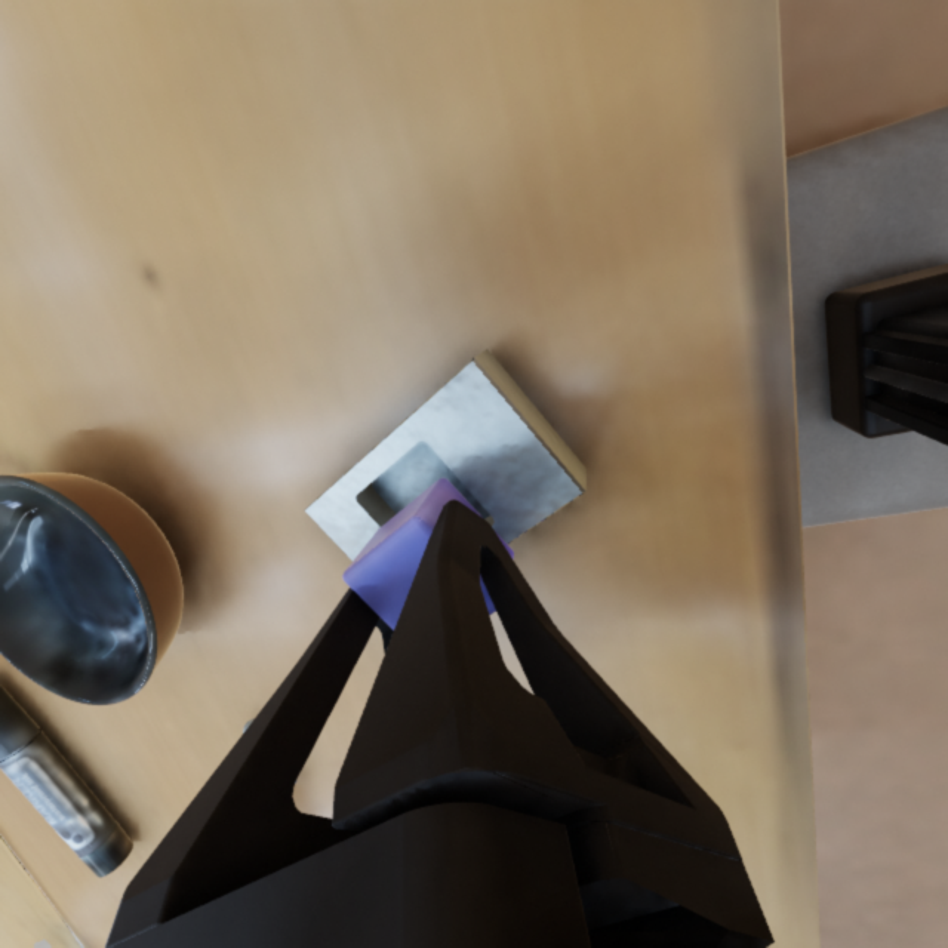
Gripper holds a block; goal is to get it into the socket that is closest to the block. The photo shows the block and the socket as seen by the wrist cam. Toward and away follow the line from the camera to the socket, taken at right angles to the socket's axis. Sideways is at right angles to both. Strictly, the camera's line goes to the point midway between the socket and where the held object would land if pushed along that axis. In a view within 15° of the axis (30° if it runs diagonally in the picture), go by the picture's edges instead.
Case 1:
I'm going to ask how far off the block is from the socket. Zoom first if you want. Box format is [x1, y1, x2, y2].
[310, 380, 660, 730]
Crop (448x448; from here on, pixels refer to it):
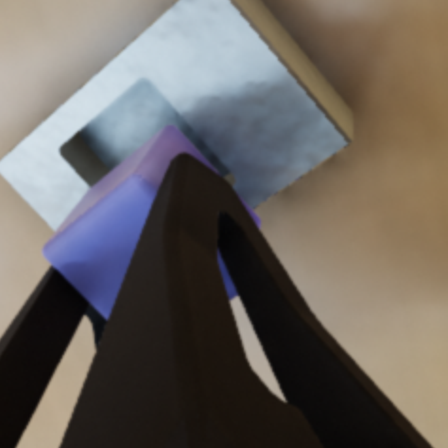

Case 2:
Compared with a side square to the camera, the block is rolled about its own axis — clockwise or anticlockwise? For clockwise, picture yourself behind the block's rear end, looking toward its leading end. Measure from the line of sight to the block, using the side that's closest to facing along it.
Clockwise

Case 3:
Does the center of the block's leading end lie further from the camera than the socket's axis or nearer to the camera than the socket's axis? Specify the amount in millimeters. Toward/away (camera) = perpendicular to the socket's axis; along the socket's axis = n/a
Further, 3 mm

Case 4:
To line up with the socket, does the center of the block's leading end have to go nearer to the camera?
Yes

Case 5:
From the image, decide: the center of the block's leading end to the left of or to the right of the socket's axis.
Right

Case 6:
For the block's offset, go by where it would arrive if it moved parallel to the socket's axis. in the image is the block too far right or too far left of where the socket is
too far right
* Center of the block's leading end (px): (173,205)
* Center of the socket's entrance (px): (145,165)
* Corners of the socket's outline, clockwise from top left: (55,150), (144,73), (239,182), (145,248)
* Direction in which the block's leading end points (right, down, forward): [0.19, -0.35, 0.92]
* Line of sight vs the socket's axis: 30.6°
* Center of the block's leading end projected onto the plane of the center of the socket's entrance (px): (177,197)
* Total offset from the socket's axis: 10 mm
